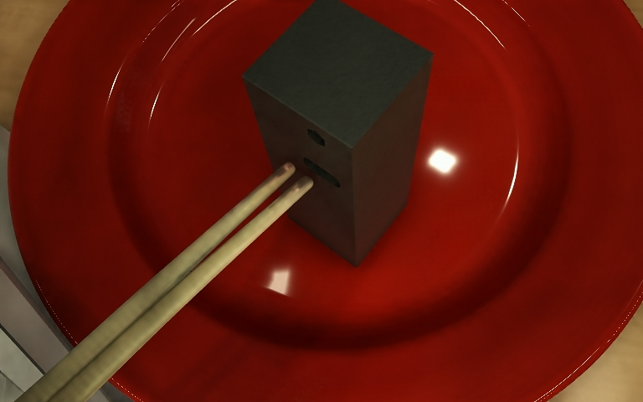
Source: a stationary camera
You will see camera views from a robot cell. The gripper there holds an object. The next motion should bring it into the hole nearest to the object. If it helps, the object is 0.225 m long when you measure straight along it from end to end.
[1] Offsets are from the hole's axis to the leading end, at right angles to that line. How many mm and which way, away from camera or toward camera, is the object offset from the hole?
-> 3 mm away from the camera.
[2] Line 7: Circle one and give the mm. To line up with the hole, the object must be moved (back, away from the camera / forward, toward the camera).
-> Forward, toward the camera, 3 mm
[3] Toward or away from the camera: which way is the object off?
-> Away from the camera
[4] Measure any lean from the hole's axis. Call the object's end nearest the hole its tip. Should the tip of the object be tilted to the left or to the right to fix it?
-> The tip should be tilted to the left.
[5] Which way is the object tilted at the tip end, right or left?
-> Right
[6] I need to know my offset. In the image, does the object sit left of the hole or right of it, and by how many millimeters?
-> Left of it, 4 mm
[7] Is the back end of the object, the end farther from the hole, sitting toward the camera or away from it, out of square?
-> Toward the camera
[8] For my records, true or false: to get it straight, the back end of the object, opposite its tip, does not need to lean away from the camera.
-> False
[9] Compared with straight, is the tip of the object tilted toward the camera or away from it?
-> The tip is tilted 7° away from the camera.
